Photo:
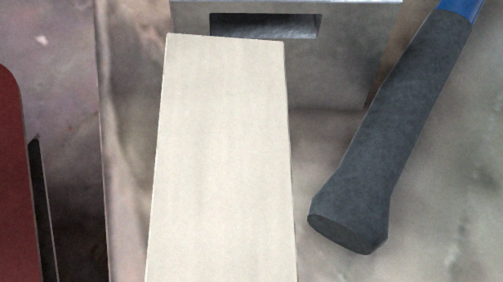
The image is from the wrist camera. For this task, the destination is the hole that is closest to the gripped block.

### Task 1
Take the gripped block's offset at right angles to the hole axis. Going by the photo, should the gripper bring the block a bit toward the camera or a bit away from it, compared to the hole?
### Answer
A bit away from the camera, 14.2 mm.
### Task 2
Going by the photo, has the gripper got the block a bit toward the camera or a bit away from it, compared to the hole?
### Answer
A bit toward the camera, 14.2 mm.
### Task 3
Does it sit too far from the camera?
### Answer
No.
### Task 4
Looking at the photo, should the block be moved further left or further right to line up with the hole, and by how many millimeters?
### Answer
Further right, 16.8 mm
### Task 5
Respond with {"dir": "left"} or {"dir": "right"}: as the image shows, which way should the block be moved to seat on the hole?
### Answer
{"dir": "right"}
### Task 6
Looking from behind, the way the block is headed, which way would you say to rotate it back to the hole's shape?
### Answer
Counterclockwise.
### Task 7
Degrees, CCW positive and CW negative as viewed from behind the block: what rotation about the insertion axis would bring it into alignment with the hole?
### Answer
5°
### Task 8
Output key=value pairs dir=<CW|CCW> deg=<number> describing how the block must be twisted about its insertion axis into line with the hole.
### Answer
dir=CCW deg=5
